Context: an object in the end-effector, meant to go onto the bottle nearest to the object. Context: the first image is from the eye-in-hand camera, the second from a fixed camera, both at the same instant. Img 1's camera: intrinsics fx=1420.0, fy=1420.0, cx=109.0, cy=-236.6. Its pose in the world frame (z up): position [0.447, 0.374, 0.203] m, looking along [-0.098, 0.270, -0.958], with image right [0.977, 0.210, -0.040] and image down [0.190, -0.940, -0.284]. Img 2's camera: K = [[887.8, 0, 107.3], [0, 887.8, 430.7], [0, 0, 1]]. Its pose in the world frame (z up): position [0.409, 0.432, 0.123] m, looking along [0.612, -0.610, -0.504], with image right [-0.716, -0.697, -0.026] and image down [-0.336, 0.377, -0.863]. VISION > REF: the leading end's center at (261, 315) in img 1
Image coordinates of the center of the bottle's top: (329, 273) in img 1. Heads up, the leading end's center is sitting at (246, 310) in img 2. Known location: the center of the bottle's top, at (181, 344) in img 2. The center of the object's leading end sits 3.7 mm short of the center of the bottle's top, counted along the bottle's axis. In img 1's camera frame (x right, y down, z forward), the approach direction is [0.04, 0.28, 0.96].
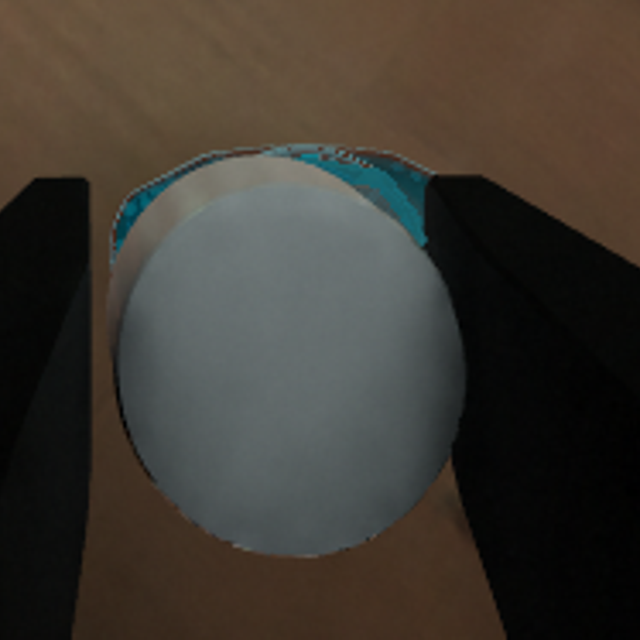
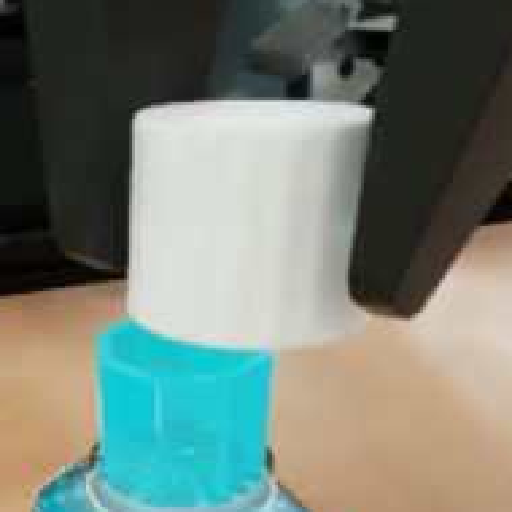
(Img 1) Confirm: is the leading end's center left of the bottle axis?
Yes
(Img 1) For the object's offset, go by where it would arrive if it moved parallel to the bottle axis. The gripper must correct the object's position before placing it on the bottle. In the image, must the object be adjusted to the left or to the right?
To the right
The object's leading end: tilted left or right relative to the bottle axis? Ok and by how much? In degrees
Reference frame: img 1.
Left, 2°
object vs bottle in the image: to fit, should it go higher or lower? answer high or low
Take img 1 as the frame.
high
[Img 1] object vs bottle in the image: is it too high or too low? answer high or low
low
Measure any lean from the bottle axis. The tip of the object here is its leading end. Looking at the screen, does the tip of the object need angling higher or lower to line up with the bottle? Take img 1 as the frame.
Lower
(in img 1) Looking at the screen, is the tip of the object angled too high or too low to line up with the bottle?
Too high
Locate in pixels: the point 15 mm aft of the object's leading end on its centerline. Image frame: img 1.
(285, 356)
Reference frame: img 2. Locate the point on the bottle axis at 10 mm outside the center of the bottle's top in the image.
(183, 247)
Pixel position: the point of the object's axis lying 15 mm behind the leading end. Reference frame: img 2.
(255, 149)
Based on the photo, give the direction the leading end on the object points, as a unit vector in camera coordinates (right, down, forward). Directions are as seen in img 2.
[0.01, 0.90, 0.43]
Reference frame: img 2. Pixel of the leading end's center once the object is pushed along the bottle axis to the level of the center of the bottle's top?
(244, 345)
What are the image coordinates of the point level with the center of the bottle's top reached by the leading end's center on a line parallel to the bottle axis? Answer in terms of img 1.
(258, 311)
